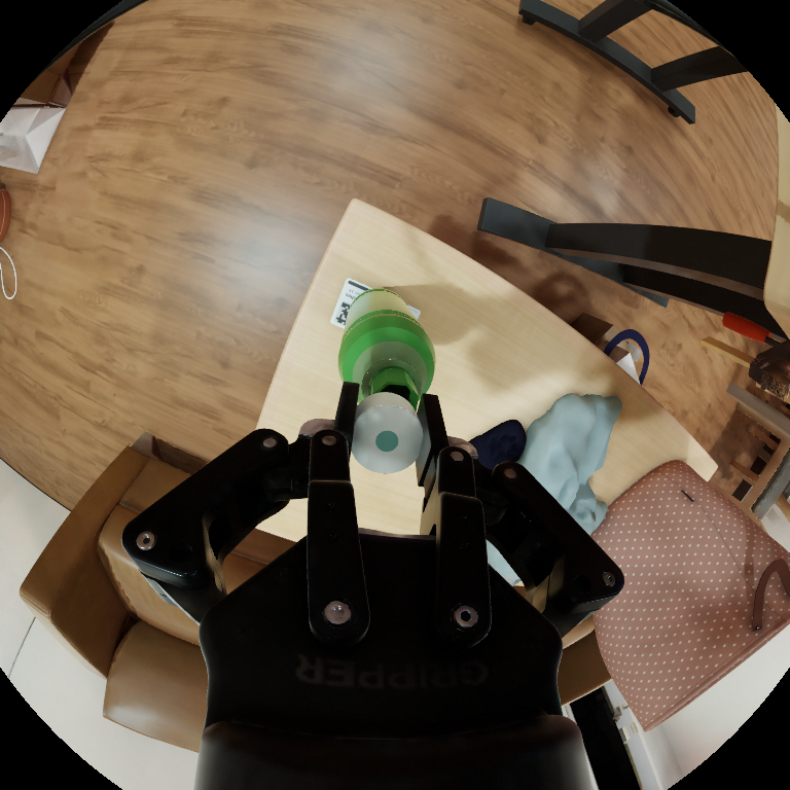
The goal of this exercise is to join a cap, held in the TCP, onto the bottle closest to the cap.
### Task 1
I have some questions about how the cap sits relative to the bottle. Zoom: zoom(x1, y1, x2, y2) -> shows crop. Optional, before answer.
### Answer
zoom(350, 330, 470, 450)
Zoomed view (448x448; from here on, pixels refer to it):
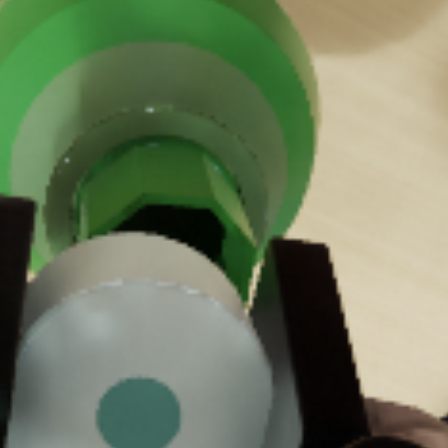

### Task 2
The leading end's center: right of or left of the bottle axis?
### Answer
Left

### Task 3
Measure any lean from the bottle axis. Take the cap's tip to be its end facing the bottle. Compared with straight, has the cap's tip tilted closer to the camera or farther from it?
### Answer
Farther from the camera.

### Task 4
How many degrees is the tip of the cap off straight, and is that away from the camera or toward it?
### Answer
11°, away from the camera
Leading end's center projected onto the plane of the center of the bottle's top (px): (120, 280)
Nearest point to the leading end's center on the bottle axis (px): (182, 344)
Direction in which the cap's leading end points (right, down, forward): [-0.08, -0.25, 0.96]
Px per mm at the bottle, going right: 7.4
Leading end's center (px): (128, 351)
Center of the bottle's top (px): (168, 274)
